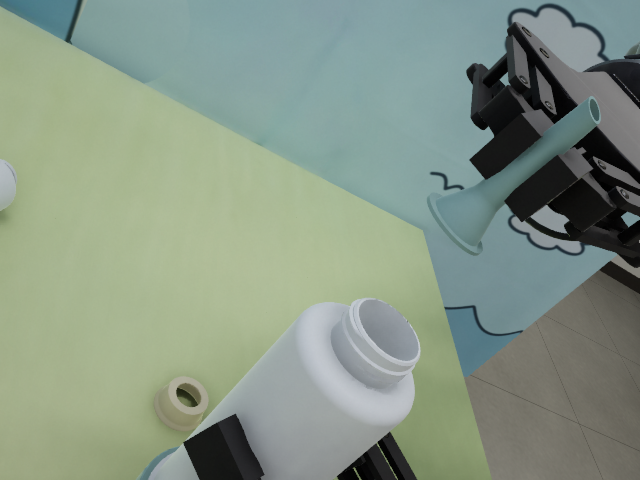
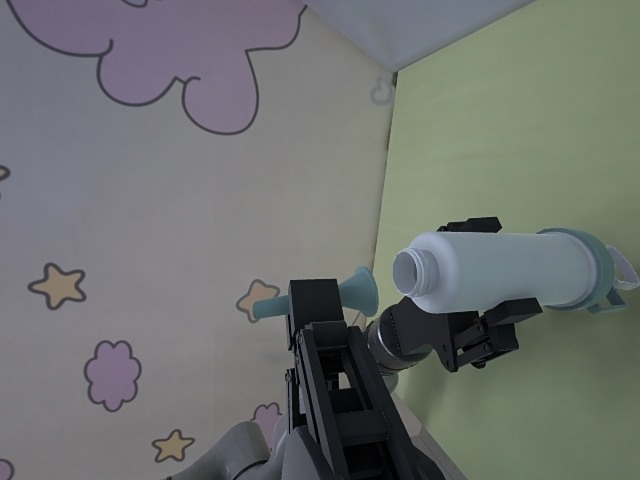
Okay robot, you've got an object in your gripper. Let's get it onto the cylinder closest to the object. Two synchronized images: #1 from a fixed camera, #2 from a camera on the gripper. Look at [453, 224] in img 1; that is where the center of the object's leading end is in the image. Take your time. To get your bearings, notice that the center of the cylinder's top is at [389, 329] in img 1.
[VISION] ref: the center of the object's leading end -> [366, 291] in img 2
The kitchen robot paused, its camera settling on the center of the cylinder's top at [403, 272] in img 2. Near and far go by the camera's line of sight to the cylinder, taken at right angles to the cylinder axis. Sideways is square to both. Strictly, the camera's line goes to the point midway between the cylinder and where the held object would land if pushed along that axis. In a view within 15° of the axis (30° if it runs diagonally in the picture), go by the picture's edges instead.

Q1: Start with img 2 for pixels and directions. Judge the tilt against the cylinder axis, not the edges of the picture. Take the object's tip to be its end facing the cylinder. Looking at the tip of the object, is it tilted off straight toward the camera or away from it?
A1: Toward
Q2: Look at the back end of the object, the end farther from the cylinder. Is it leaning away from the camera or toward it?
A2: Away
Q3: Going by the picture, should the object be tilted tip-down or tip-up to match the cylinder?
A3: tip-down
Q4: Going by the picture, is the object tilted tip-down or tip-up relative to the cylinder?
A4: tip-up
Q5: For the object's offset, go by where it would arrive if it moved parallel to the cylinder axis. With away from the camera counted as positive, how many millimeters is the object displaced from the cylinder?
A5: -15.1 mm
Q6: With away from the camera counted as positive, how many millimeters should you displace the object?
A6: 15.1 mm
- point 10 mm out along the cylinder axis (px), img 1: [411, 307]
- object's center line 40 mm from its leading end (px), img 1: [573, 127]
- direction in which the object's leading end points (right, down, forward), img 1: [-0.66, 0.60, 0.44]
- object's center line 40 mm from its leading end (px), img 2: [272, 307]
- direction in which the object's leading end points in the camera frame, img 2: [0.95, -0.10, 0.31]
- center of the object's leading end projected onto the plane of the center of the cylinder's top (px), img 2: [424, 289]
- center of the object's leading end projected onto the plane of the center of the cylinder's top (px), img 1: [389, 291]
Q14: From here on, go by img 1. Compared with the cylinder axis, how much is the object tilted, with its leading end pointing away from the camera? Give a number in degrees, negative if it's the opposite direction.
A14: -4
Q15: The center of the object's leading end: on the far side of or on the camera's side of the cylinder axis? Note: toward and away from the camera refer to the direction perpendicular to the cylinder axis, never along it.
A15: far side
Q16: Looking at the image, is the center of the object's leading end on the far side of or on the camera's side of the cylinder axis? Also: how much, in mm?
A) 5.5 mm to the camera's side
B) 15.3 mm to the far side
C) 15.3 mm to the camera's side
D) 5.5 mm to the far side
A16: B
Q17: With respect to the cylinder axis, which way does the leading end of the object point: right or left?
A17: left
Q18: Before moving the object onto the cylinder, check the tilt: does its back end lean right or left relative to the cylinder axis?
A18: right
